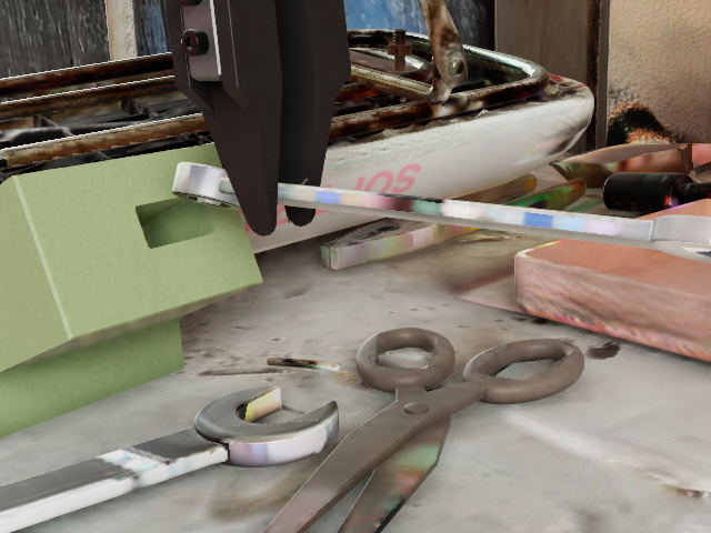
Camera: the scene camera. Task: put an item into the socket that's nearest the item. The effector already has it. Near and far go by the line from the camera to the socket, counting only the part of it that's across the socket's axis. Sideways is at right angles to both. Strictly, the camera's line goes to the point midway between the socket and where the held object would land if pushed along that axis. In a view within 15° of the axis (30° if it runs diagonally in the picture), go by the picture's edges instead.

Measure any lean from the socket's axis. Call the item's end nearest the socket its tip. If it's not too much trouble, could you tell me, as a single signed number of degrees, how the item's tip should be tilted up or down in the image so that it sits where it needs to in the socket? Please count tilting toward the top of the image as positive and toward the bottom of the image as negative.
-23.2°
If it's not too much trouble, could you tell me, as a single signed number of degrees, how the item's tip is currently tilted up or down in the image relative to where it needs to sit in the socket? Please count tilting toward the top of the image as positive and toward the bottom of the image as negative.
+23.2°
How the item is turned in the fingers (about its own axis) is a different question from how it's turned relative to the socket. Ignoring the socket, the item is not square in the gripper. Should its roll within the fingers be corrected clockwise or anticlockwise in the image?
Anticlockwise
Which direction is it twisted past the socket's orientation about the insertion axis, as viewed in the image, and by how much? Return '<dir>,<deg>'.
clockwise,22.3
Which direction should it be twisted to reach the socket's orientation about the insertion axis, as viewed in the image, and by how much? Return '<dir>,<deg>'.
counterclockwise,22.3
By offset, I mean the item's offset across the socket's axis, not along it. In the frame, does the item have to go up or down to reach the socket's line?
It has to go down in the frame.
